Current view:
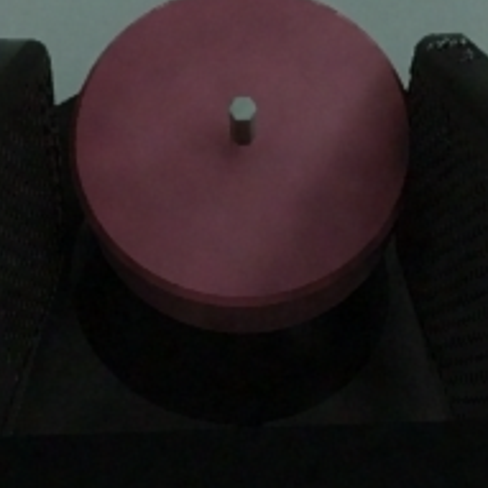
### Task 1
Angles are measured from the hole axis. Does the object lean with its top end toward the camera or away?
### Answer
toward
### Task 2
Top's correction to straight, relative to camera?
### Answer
16° away from the camera.
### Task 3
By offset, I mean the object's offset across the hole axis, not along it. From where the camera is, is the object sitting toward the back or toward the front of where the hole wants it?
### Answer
back
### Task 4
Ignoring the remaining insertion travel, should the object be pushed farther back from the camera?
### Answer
No.
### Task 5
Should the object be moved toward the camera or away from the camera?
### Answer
toward the camera
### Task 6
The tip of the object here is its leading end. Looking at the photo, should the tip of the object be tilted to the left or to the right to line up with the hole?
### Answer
To the left.
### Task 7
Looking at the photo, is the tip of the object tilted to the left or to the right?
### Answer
To the right.
